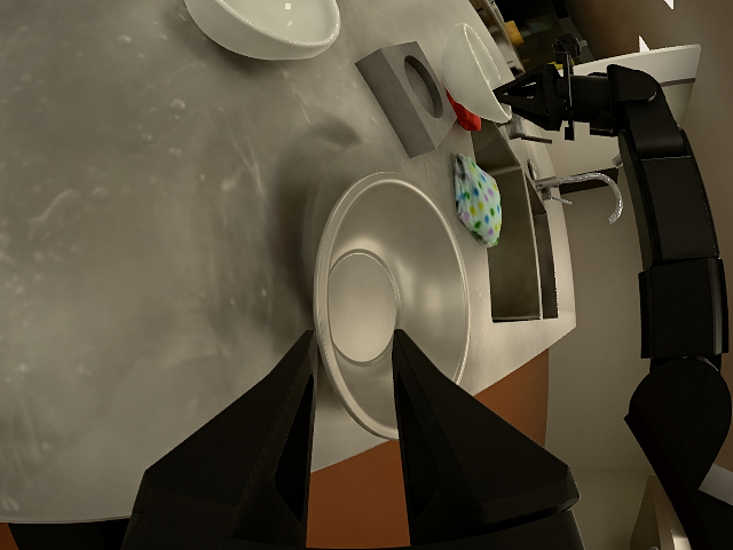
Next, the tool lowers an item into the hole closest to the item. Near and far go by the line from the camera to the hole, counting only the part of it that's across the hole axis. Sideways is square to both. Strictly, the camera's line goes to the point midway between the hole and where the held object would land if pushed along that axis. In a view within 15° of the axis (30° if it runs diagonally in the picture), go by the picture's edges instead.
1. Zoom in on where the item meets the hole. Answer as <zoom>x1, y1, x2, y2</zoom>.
<zoom>360, 40, 520, 200</zoom>
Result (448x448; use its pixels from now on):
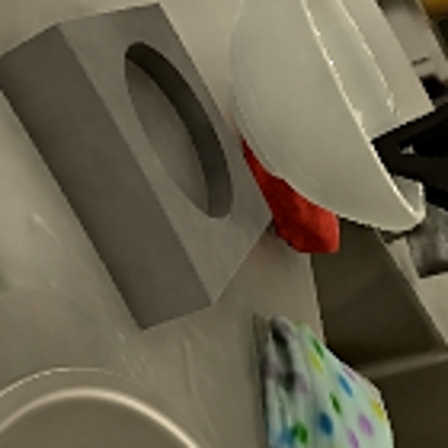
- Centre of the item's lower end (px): (256, 126)
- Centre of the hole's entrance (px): (182, 128)
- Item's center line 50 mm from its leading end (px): (363, 83)
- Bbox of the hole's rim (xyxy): [123, 42, 232, 218]
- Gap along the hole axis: 24.6 mm
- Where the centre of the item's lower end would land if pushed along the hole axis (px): (205, 147)
